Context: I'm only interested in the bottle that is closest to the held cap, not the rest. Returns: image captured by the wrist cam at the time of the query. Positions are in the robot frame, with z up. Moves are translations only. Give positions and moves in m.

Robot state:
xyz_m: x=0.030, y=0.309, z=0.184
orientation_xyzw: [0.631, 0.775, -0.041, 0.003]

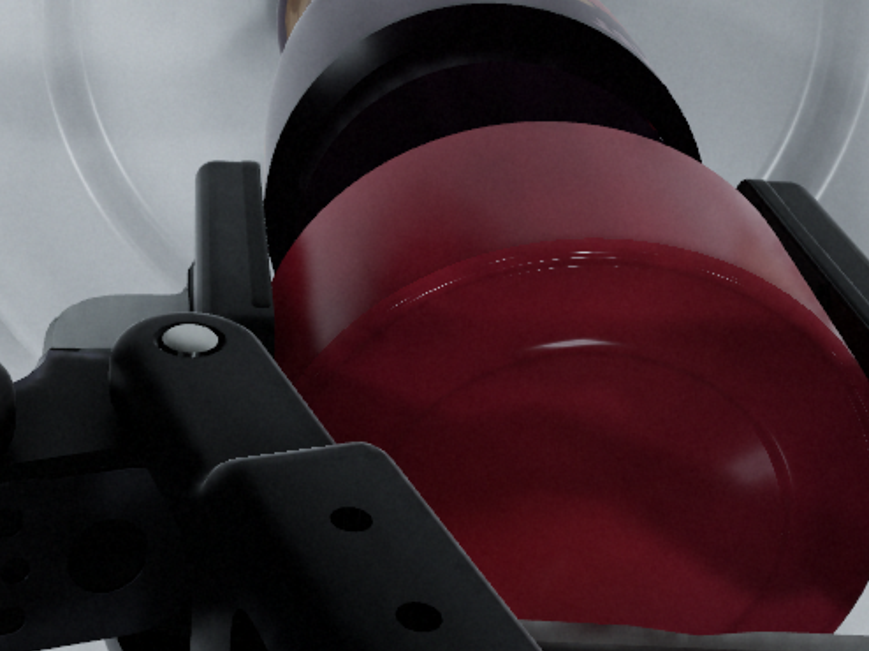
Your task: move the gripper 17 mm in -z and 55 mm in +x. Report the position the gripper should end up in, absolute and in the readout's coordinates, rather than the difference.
x=0.085, y=0.309, z=0.167
